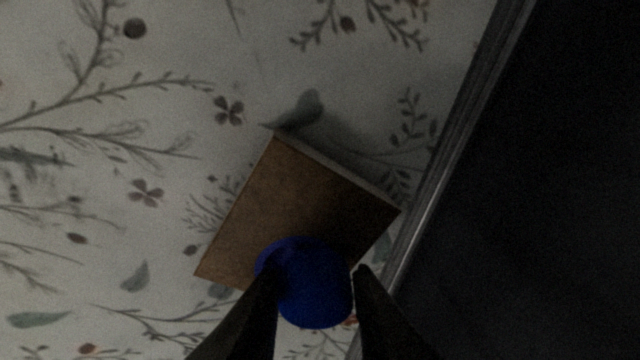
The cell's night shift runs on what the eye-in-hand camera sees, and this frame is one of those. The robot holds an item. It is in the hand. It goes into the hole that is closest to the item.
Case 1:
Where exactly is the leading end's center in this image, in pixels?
(316, 271)

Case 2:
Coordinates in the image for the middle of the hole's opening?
(297, 269)

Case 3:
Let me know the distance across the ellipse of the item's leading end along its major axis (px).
67

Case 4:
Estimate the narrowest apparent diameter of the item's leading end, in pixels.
45

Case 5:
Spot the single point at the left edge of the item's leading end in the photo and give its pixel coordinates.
(282, 273)

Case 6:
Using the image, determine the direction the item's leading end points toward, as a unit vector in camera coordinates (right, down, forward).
[-0.01, -0.47, 0.88]

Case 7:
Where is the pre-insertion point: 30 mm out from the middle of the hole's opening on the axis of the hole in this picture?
(300, 336)

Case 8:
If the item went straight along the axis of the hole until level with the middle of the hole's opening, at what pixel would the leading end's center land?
(314, 263)

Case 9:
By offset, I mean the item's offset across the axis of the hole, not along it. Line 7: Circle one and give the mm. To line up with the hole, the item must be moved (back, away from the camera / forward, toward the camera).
Back, away from the camera, 2.3 mm

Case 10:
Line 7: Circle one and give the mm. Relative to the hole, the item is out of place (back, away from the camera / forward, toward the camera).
Forward, toward the camera, 2.3 mm

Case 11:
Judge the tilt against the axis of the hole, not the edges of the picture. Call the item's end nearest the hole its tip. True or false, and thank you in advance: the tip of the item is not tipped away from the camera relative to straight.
True
